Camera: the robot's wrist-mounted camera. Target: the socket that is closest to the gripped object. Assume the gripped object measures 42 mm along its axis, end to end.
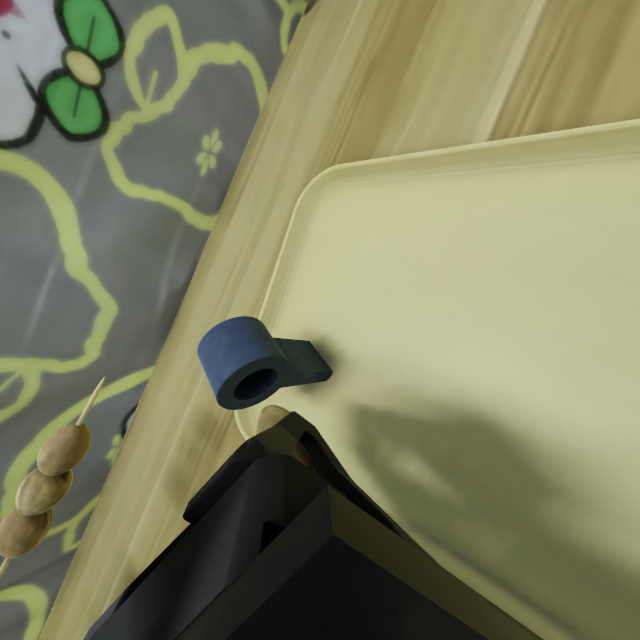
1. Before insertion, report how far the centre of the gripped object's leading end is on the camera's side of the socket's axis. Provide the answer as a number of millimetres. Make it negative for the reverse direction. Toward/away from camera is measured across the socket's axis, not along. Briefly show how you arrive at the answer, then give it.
Leading end at (266, 407), socket at (255, 384)
Gap along the axis ≈ 16.6 mm
Pushed straight in, it lands at (252, 381)
Its miss has a component of 4.5 px toward the camera
Scale that way ≈ 1.0 px/mm
Offset = 4.5 / 1.0 = 4.5 mm
Answer: 4.5
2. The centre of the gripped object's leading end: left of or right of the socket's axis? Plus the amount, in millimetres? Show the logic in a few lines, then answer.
Leading end at (266, 407), socket at (255, 384)
Gap along the axis ≈ 16.6 mm
Pushed straight in, it lands at (252, 381)
Its miss has a component of 1.8 px left
Scale that way ≈ 2.0 px/mm
Offset = 1.8 / 2.0 = 0.9 mm
Answer: Left, 0.9 mm
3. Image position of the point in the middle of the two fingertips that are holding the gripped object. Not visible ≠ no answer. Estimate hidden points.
(288, 439)
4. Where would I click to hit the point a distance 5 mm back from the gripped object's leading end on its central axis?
(270, 415)
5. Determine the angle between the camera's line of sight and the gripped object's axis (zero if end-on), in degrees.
68°
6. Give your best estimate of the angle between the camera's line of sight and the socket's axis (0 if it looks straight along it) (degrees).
59°
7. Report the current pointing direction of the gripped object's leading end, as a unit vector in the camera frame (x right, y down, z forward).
[-0.51, -0.69, 0.51]
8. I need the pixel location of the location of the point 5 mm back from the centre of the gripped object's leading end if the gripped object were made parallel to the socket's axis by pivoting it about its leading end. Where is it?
(270, 415)
